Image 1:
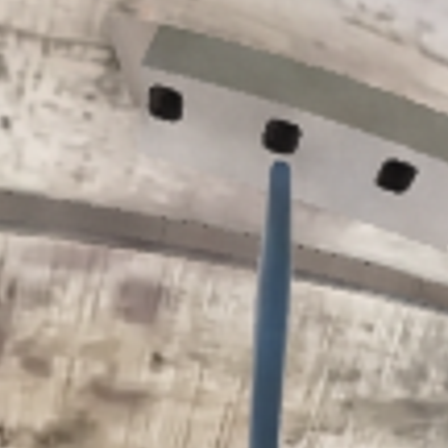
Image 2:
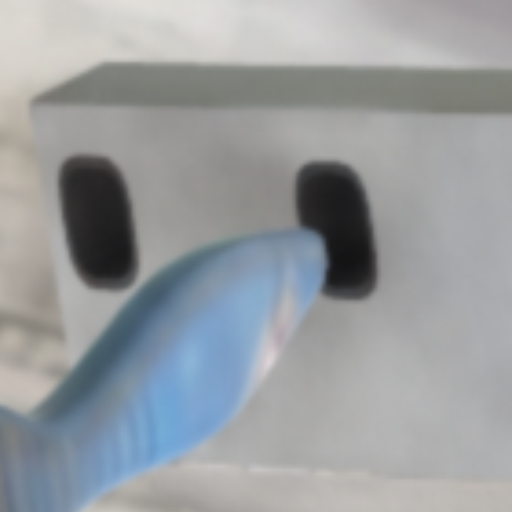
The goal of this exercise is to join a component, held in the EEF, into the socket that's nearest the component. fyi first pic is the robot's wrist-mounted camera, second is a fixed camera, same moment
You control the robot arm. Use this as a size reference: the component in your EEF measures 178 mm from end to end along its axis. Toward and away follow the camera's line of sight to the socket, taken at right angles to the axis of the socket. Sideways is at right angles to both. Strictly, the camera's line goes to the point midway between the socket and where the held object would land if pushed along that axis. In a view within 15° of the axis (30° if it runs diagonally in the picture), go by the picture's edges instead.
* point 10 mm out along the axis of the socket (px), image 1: [271, 164]
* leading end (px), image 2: [311, 248]
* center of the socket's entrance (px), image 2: [336, 230]
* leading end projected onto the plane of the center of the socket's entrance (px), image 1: [288, 138]
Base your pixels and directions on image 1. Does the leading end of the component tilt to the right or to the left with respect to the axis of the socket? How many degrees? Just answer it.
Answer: 12° left
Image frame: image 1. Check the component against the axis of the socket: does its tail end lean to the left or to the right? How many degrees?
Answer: 12° right
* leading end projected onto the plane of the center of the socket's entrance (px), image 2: [349, 227]
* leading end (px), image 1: [280, 161]
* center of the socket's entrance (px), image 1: [281, 137]
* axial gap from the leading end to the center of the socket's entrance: 8 mm
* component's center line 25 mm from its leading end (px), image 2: [236, 311]
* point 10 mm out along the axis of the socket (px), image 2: [290, 257]
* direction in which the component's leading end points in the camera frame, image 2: [0.30, -0.28, 0.91]
